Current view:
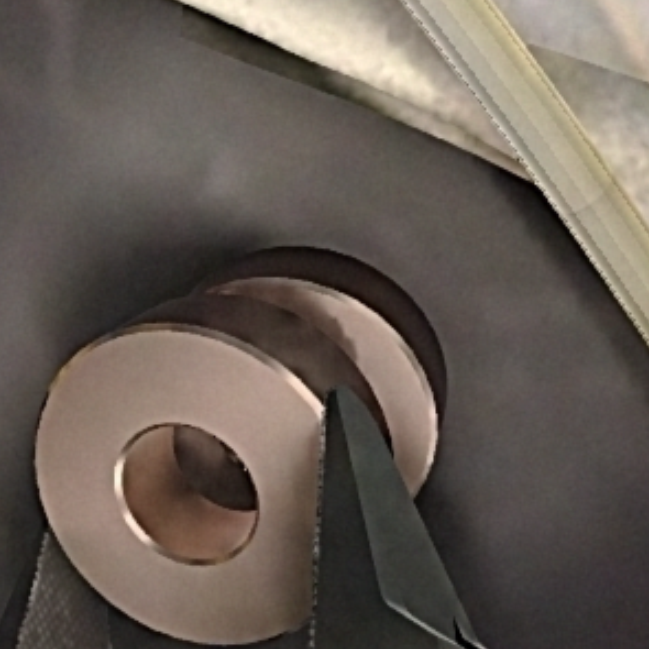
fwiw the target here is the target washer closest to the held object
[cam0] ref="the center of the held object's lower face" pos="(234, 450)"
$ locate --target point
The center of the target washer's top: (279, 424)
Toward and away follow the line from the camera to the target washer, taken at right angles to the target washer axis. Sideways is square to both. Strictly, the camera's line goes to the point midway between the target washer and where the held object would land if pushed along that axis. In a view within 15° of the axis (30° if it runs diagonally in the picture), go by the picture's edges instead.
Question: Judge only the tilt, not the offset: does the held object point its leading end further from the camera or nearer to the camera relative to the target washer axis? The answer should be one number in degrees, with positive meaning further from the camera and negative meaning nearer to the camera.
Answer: 1

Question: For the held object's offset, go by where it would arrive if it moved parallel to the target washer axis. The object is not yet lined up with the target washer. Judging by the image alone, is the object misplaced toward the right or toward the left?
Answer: Toward the left

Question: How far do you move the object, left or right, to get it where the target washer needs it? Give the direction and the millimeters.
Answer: 3 mm right

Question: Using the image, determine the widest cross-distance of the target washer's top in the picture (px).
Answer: 310 px

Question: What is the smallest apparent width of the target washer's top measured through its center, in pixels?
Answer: 266 px

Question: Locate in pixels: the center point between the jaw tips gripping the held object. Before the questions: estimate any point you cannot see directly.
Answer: (200, 456)

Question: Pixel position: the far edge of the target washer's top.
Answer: (215, 532)

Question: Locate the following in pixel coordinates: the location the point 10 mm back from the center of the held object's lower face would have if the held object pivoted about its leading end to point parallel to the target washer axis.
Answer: (208, 491)

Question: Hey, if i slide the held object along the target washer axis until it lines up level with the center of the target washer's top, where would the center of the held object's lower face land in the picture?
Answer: (257, 412)
